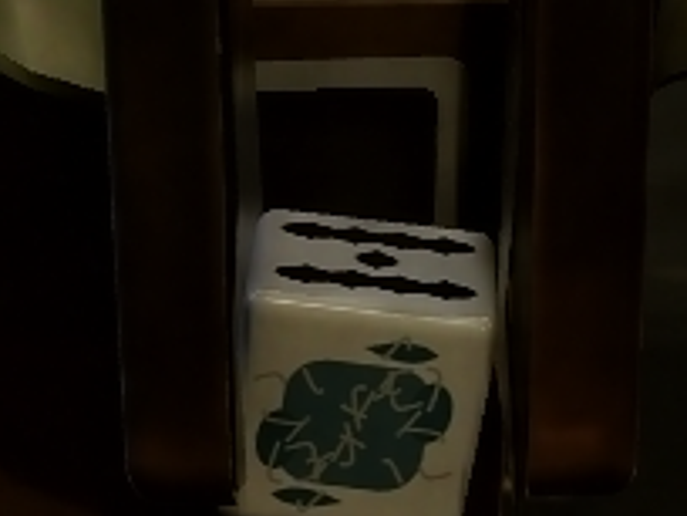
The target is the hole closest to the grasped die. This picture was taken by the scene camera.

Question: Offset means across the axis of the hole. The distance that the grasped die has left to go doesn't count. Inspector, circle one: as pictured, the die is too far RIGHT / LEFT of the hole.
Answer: Right

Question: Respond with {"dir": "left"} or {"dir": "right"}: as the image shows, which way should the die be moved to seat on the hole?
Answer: {"dir": "left"}

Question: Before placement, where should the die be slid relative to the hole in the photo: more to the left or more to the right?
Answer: It should be slid more to the left.

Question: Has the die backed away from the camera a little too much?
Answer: Yes

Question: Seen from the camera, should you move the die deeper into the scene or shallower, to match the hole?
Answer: Shallower

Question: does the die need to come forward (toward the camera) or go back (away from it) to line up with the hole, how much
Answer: forward, 4.0 mm

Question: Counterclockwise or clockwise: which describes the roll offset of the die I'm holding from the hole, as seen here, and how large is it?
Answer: Clockwise, 8°.

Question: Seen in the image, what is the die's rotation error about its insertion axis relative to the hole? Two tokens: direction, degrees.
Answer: clockwise 8

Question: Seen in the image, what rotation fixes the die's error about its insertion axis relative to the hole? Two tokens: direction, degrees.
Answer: anticlockwise 8

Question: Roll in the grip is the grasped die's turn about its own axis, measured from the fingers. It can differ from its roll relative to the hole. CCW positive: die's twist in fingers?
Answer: -10°

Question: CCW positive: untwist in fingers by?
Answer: +10°

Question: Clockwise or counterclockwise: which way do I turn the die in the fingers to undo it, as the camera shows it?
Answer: counterclockwise
